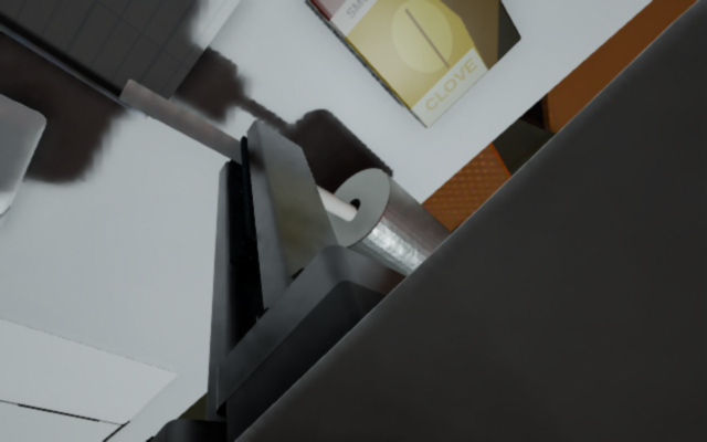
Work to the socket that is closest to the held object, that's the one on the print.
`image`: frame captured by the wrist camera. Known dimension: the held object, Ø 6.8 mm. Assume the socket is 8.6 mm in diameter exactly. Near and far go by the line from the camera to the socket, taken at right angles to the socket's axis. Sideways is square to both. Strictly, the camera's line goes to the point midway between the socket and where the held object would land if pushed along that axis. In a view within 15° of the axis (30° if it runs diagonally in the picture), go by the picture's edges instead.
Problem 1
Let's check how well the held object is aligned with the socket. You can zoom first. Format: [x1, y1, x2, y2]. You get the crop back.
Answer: [280, 140, 400, 260]
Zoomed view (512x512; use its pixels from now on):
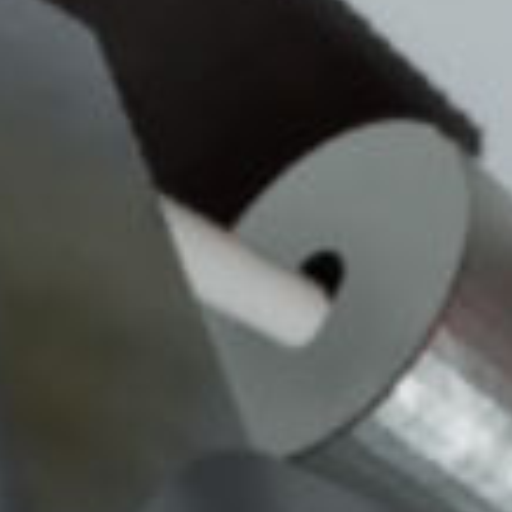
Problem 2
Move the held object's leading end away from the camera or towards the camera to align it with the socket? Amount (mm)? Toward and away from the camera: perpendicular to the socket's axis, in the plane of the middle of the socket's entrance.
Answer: away, 10 mm
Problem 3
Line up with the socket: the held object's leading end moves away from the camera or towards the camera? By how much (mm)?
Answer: away, 10 mm
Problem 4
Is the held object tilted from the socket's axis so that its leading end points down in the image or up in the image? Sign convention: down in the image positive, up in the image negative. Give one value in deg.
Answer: -6
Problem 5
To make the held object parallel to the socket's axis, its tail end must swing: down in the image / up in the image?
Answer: up
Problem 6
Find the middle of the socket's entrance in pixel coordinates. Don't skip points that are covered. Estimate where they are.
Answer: (312, 286)
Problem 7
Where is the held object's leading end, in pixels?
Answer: (306, 316)
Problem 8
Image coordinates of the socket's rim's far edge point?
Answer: (294, 272)
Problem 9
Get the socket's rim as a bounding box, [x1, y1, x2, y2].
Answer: [282, 250, 343, 322]
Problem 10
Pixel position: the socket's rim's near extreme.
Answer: (331, 300)
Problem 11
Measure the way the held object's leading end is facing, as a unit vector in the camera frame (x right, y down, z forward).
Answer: [0.73, 0.39, 0.55]
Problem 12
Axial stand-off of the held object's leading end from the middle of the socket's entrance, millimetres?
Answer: 5 mm
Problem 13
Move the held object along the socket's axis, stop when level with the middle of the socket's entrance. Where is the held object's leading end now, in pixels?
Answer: (339, 341)
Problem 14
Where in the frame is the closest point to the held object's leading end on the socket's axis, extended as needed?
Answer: (280, 261)
